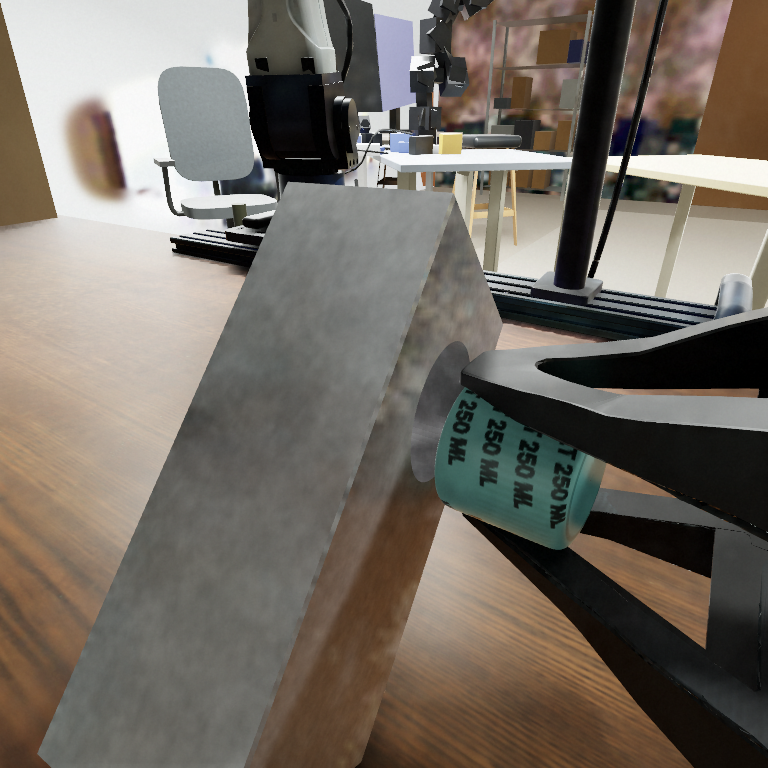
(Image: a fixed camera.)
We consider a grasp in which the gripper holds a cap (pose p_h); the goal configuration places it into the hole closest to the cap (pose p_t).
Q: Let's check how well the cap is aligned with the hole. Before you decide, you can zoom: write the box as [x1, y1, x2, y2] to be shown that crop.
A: [360, 310, 640, 590]
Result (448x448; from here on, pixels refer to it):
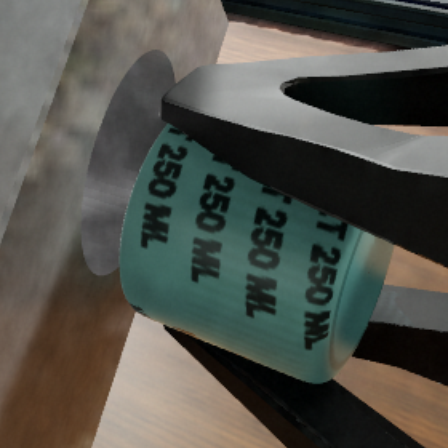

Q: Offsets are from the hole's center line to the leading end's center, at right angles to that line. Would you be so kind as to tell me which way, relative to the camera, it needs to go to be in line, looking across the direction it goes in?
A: Toward the camera

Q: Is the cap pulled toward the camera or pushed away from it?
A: pushed

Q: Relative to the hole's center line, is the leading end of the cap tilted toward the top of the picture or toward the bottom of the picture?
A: Up

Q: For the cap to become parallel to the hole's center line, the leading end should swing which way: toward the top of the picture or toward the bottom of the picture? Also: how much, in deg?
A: Down, 3°

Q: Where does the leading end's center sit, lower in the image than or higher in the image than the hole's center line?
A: Lower

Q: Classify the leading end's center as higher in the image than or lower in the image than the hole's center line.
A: Lower

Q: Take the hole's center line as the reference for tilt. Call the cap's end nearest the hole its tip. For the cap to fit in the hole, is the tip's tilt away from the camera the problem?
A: Yes
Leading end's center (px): (173, 204)
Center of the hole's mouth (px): (133, 163)
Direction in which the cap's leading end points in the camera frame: [-0.79, -0.25, 0.56]
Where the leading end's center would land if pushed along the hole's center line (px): (134, 192)
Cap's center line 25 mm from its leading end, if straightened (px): (349, 255)
